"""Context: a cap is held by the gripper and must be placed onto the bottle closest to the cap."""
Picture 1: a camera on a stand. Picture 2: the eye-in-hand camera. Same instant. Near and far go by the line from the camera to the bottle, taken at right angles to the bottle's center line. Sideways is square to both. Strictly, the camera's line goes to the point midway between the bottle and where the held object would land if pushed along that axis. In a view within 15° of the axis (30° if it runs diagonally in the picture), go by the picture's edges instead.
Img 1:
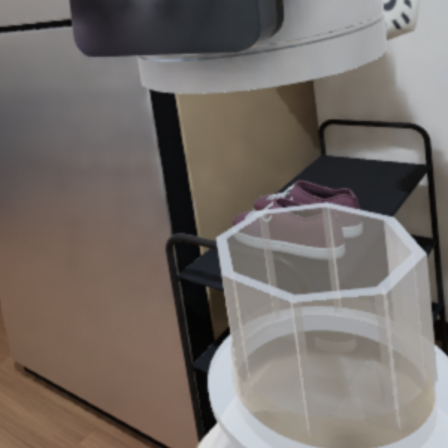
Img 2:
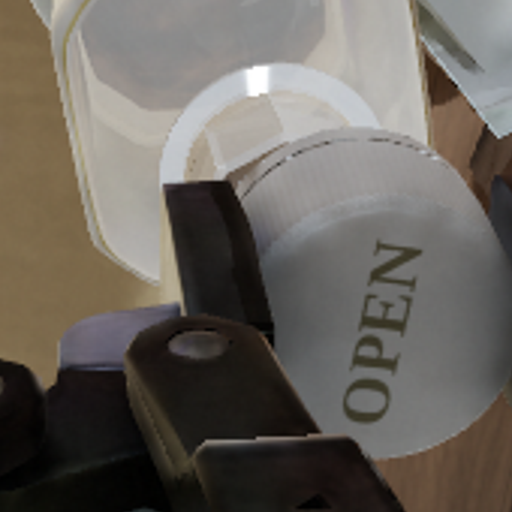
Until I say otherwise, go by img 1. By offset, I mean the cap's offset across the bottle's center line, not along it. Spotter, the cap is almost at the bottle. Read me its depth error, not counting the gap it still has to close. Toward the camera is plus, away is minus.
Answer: -4.1 mm

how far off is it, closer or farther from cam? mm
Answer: farther, 4.1 mm

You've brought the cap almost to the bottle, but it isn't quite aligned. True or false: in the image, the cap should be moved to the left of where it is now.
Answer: False

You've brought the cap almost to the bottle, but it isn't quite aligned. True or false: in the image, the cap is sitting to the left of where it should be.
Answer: True

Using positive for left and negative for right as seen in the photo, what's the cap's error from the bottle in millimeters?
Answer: +3.8 mm
